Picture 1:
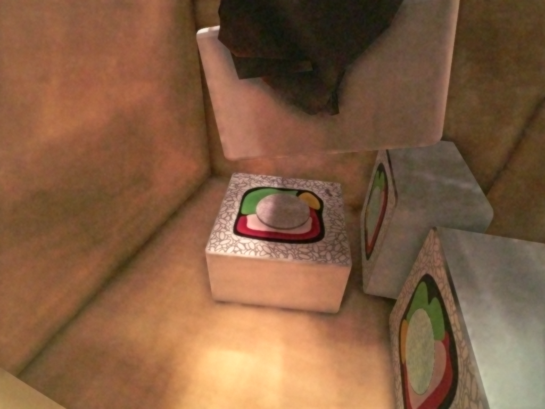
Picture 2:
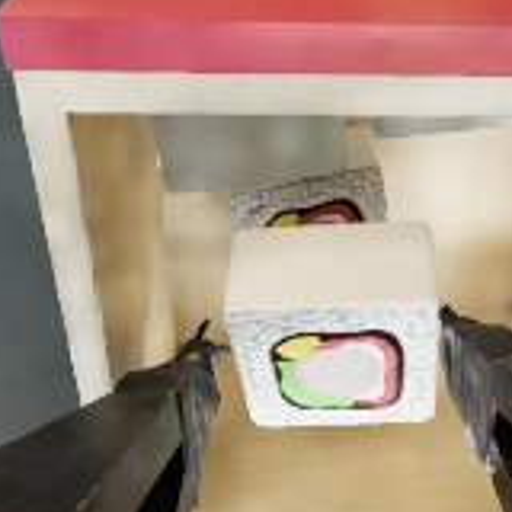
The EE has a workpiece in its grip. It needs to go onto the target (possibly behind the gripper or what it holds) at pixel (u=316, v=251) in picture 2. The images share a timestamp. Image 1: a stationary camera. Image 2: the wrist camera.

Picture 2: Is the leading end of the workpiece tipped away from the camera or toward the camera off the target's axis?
Toward

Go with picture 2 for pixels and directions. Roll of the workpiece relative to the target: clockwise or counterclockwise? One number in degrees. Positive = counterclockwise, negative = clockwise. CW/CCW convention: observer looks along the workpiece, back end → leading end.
-6.4

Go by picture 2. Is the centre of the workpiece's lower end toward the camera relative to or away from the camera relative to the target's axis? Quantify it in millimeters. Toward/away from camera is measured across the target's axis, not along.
Toward, 9.2 mm

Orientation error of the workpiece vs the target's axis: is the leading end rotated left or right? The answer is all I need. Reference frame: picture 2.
Right

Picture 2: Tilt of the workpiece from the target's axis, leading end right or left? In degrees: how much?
Right, 7.4 degrees

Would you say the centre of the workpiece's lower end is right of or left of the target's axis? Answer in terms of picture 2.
Right
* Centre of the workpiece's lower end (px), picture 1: (328, 128)
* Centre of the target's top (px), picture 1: (282, 208)
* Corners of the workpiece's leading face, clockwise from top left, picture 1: (266, 115), (405, 99), (445, 152), (221, 167)
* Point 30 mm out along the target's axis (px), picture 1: (289, 106)
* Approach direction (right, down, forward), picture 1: [-0.03, 0.78, 0.62]
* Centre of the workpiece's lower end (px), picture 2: (337, 285)
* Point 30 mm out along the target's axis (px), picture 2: (328, 331)
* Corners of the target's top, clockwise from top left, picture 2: (220, 202), (380, 166), (402, 294), (261, 324)
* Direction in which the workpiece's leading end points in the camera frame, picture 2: [0.00, -0.81, 0.59]
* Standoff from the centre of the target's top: 27.3 mm
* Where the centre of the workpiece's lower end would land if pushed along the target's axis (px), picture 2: (324, 215)
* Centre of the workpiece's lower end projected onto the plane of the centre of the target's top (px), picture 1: (313, 220)

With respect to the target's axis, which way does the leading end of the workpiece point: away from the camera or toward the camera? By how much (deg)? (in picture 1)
Toward, 7.7 degrees

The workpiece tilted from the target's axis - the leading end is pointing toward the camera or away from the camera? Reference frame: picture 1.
Toward

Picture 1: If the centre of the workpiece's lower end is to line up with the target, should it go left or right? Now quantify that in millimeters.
Left, 9.2 mm

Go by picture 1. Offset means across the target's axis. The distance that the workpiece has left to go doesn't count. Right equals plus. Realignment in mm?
-9.2 mm
